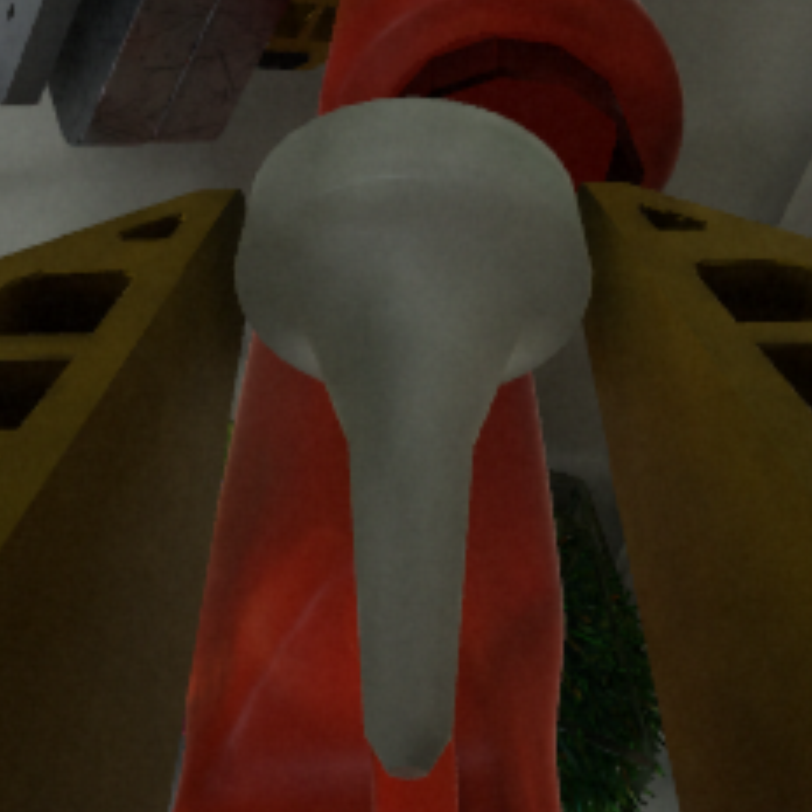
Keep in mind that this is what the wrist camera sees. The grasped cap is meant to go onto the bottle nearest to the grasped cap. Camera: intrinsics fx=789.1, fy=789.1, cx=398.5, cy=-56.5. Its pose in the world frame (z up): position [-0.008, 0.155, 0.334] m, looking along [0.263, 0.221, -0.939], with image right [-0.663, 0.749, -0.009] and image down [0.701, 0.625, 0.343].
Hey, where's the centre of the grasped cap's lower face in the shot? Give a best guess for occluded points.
x=412, y=212
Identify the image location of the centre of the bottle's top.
x=510, y=185
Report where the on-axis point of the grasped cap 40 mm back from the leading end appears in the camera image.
x=408, y=608
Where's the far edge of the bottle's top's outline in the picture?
x=518, y=288
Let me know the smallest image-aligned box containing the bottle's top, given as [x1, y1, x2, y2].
[380, 70, 642, 288]
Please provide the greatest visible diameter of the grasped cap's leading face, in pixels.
323 px
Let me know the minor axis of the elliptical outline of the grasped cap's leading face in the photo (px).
222 px
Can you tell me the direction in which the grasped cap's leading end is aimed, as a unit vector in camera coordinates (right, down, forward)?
[0.02, -0.51, 0.86]
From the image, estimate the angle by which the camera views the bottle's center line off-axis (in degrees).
38 degrees
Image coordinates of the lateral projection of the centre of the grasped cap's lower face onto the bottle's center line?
x=516, y=212
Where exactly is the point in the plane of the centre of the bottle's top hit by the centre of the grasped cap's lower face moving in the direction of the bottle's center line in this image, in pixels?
x=412, y=185
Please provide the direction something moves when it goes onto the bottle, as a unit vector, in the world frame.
[0.00, 0.00, -1.00]
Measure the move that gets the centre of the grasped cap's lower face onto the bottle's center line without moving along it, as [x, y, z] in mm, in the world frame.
[-8.7, 9.5, 0.0]
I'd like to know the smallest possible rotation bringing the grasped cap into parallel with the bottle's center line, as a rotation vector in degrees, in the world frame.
[7, -9, 0]
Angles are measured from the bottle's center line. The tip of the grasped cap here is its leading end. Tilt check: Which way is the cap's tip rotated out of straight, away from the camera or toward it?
The tip is rotated 11° toward the camera.
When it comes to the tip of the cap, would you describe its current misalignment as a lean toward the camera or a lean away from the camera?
Toward
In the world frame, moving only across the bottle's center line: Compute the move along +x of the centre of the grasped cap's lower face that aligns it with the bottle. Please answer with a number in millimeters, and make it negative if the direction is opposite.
-8.7
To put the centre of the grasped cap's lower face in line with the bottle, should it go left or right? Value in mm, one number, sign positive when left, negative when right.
-12.8
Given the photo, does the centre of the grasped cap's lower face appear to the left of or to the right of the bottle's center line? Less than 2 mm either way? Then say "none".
left
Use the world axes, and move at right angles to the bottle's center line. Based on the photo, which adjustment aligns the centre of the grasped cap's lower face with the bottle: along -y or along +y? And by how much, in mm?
+y, 9.5 mm
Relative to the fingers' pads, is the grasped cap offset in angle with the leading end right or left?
right
